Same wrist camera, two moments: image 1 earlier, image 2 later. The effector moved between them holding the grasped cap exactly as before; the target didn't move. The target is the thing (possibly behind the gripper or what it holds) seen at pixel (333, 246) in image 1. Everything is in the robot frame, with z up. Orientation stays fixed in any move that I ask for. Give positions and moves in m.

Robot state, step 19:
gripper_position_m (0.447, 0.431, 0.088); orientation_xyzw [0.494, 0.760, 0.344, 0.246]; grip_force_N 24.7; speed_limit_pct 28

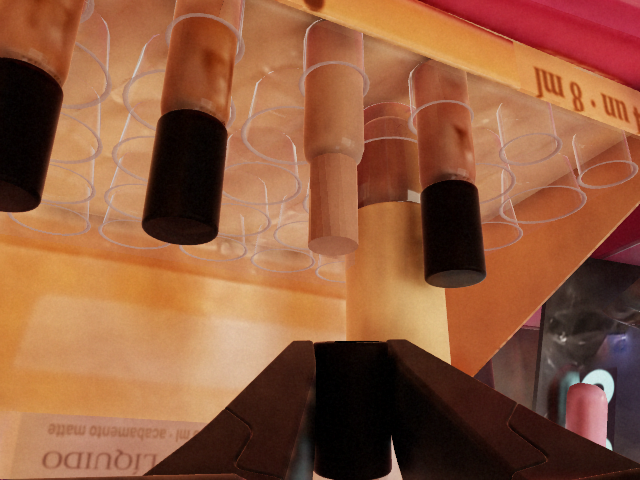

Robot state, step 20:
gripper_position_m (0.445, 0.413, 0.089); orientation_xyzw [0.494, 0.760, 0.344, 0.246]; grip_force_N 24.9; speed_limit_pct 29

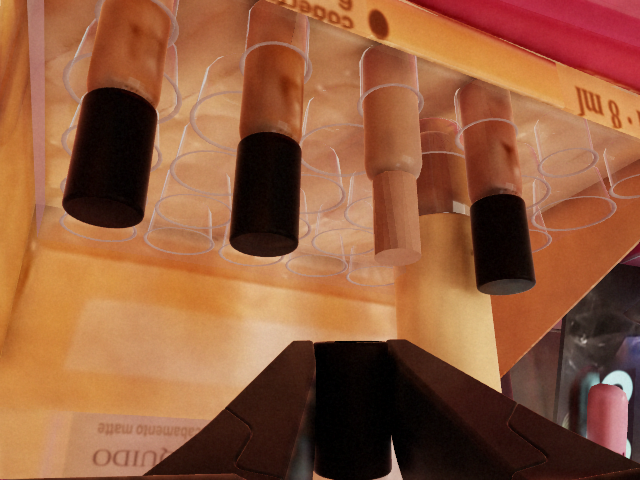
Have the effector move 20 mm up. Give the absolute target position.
(0.445, 0.413, 0.109)
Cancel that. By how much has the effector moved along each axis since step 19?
(-0.002, -0.018, 0.001)
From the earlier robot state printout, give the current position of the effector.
(0.445, 0.413, 0.089)
